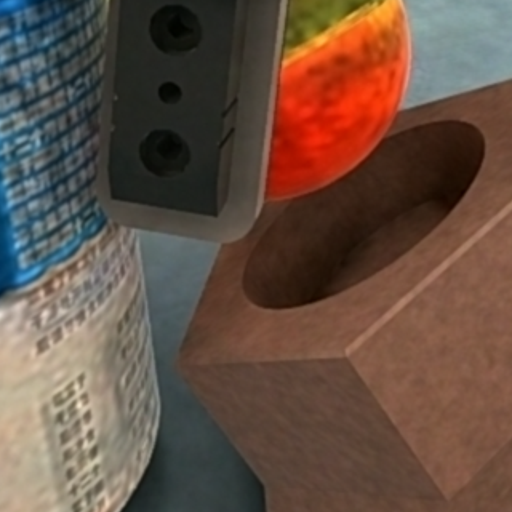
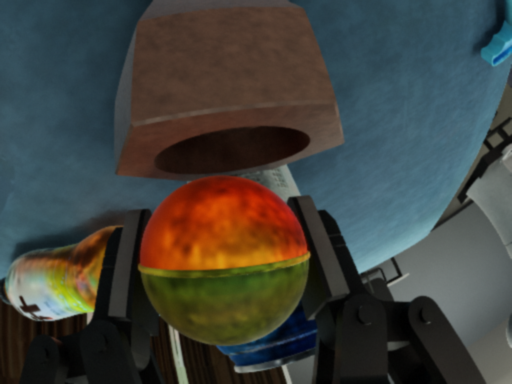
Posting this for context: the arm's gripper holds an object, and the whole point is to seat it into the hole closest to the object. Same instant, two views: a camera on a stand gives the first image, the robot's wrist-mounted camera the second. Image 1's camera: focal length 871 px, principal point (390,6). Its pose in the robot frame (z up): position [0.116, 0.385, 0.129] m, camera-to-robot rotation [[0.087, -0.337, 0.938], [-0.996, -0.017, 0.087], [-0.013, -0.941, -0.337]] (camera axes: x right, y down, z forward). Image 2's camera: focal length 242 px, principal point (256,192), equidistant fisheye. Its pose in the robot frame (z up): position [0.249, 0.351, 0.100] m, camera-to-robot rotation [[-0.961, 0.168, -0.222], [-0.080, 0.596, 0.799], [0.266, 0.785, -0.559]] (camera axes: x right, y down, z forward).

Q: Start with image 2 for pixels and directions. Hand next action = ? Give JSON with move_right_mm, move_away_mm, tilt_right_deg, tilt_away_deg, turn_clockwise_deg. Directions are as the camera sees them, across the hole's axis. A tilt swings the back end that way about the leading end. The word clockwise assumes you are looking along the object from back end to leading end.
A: {"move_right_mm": 5.2, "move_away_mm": -3.5, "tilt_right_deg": 5, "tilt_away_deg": 4, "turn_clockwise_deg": 0}
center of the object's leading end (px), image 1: (329,175)
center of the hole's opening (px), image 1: (362,205)
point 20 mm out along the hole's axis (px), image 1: (296,106)
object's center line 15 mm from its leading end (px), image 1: (288,98)
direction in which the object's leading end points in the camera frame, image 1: [0.44, 0.88, 0.15]
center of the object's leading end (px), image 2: (218,178)
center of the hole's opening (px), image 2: (232,156)
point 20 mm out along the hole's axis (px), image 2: (243,224)
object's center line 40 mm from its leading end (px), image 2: (229,310)
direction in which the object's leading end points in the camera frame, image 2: [-0.09, -0.98, 0.17]
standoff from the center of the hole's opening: 5 mm
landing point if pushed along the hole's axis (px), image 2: (215,161)
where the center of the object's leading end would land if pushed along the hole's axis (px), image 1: (345,200)
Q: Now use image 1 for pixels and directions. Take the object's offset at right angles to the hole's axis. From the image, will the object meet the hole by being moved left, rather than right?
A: No
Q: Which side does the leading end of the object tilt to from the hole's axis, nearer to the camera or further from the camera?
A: nearer
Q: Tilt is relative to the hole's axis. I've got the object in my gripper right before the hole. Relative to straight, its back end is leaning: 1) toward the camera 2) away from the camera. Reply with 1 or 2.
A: 2
